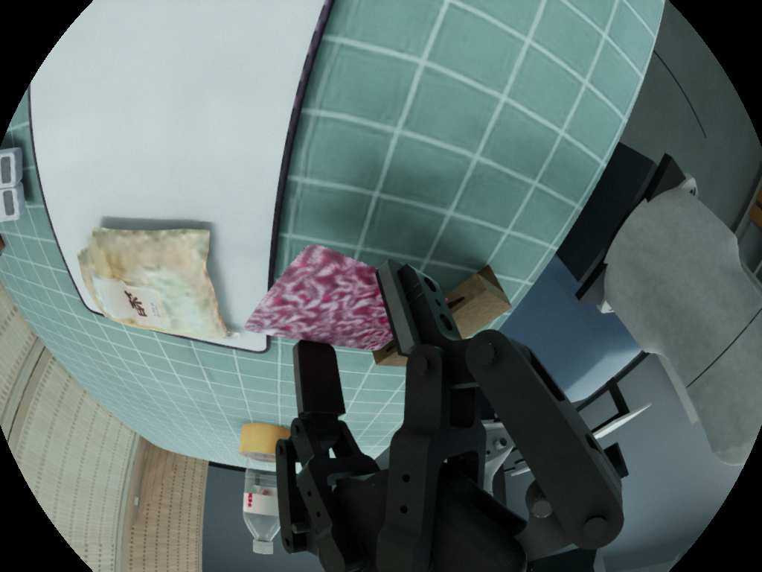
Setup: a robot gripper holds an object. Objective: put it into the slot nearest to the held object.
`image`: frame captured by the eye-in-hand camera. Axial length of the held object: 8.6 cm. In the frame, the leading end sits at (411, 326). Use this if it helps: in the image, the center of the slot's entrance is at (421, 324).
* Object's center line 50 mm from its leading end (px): (342, 310)
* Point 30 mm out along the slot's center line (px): (386, 315)
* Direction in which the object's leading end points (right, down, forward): [0.67, 0.24, 0.70]
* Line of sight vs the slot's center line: 36°
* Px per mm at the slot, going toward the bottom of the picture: 1.7
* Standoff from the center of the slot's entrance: 6.2 mm
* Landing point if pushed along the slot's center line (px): (417, 328)
